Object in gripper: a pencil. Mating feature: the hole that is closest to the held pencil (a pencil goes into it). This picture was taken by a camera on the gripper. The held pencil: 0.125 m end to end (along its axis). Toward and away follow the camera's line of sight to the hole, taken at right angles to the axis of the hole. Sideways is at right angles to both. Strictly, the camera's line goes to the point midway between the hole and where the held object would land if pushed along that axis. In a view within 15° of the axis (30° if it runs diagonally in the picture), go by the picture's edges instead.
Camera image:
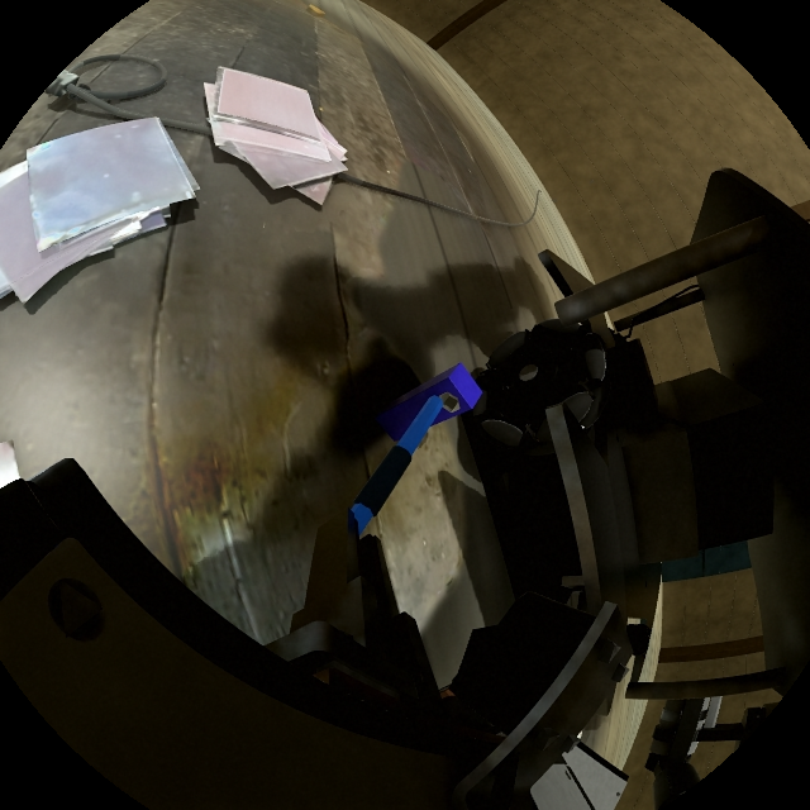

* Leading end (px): [436, 401]
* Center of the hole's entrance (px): [449, 402]
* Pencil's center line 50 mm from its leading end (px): [396, 461]
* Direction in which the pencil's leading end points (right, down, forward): [0.45, -0.59, 0.67]
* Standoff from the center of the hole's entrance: 17.4 mm
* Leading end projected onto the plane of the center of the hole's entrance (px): [448, 386]

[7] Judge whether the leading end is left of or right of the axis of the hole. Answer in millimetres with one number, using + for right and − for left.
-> -6.7

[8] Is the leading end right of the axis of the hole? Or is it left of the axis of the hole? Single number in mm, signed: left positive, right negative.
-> 6.7

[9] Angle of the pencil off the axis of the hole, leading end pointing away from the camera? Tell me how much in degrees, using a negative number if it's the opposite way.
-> 0

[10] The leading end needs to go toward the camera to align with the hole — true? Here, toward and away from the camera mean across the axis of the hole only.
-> No

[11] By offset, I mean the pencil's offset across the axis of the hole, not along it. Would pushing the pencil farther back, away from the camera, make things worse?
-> No

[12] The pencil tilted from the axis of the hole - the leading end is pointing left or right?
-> Left

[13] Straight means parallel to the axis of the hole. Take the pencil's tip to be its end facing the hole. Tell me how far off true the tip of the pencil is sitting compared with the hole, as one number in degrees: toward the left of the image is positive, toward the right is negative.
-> 4°
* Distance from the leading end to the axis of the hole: 12.1 mm
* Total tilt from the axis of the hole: 4°
